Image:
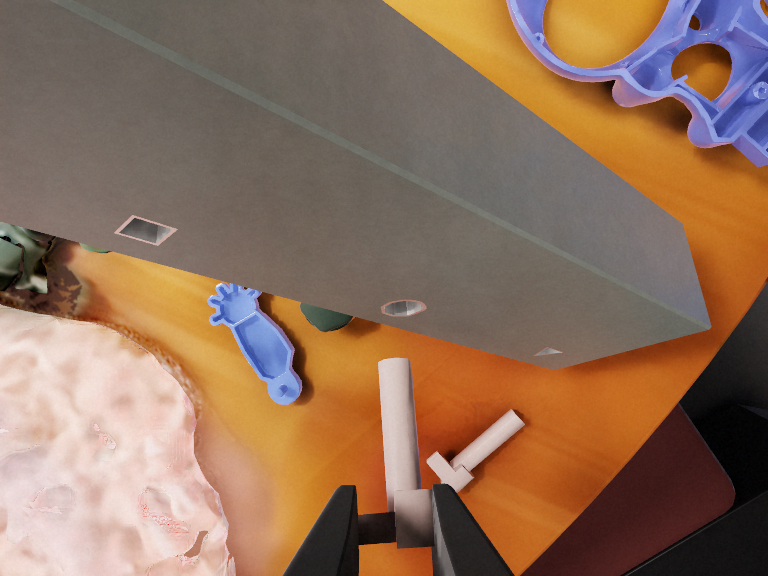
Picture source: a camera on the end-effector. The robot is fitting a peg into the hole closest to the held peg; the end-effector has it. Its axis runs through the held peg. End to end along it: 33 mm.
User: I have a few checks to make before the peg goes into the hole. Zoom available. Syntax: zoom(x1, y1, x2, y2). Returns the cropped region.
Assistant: zoom(200, 230, 530, 560)
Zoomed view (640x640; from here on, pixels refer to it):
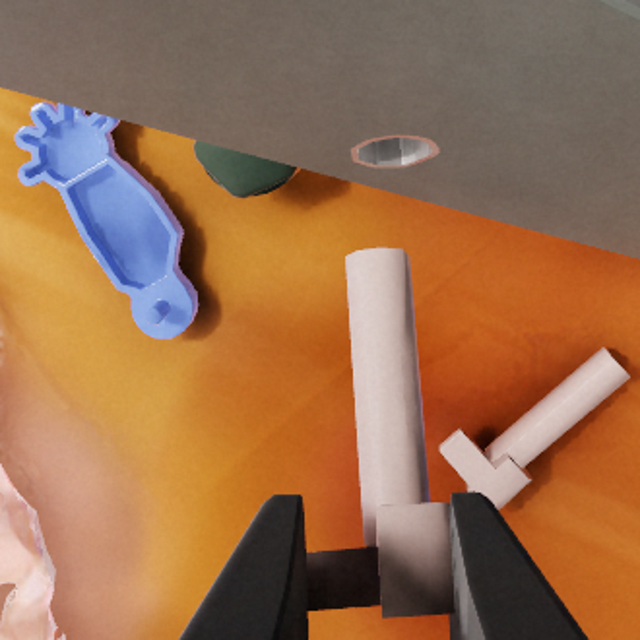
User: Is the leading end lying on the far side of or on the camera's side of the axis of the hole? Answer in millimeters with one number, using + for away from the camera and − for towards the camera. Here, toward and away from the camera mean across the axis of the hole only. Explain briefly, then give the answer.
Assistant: Leading end at (377, 256), hole at (394, 152)
Gap along the axis ≈ 12.2 mm
Pushed straight in, it lands at (370, 141)
Its miss has a component of 12.4 px towards the camera
Scale that way ≈ 3.5 px/mm
Offset = 12.4 / 3.5 = 3.5 mm
Final answer: -3.5
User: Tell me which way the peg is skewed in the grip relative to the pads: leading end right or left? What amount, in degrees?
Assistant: Left, 3°
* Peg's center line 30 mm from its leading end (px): (400, 585)
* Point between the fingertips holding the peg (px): (377, 546)
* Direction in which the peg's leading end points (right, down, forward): [-0.06, -0.92, 0.39]
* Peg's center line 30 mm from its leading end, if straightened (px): (396, 585)
